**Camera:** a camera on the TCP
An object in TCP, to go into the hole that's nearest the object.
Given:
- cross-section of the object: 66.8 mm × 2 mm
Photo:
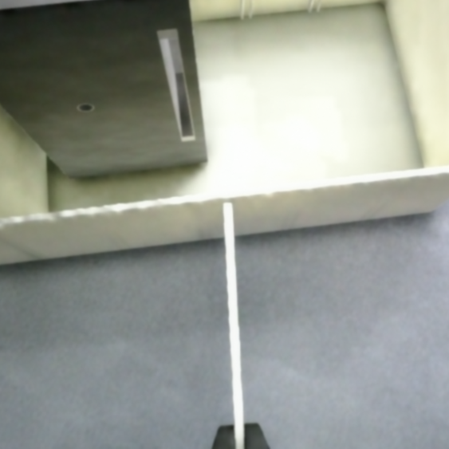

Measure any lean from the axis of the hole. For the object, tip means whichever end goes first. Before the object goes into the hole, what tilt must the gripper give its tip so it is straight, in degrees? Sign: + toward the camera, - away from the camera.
-4.9°

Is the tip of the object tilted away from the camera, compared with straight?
No

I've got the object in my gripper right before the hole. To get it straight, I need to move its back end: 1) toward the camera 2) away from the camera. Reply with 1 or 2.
1

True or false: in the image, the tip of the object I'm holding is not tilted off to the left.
True

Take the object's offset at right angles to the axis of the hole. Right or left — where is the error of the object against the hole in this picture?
Right

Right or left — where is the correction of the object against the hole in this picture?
Left
